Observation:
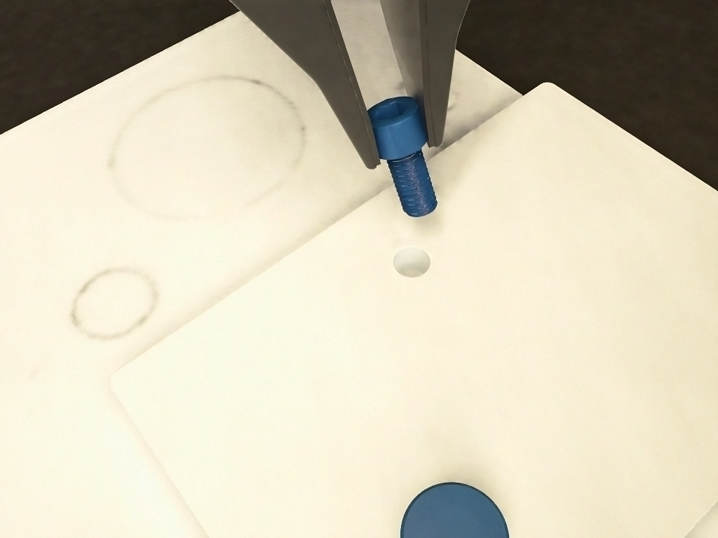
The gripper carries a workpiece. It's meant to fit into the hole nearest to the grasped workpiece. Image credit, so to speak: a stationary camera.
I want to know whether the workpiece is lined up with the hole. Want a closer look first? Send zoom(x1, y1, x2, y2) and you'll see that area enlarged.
zoom(320, 100, 580, 360)
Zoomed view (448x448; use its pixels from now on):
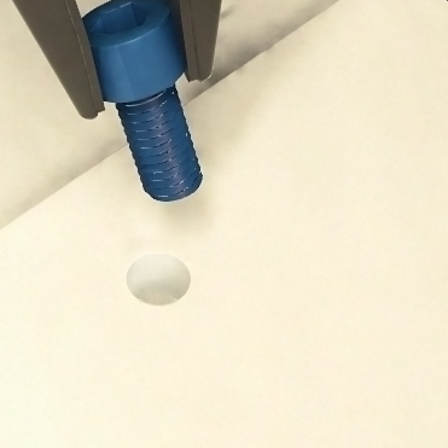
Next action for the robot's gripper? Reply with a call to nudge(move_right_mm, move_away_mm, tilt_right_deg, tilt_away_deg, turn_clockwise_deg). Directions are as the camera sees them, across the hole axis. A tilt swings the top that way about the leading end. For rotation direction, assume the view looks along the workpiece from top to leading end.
nudge(-1.7, -3.2, 16, -16, 0)
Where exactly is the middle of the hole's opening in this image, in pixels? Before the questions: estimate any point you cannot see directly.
[158, 277]
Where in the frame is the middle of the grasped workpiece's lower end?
[173, 183]
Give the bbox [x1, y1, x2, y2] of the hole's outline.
[126, 252, 190, 304]
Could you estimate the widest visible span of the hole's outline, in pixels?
63 px
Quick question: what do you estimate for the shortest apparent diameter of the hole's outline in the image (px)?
52 px
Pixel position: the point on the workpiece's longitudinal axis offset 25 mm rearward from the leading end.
[121, 20]
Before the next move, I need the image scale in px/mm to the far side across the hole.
5.7
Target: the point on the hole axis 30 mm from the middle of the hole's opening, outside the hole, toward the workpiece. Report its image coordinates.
[161, 142]
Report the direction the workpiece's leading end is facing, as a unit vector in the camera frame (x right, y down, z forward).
[0.31, 0.74, 0.60]
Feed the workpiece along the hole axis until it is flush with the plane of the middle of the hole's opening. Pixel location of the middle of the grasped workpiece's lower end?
[170, 260]
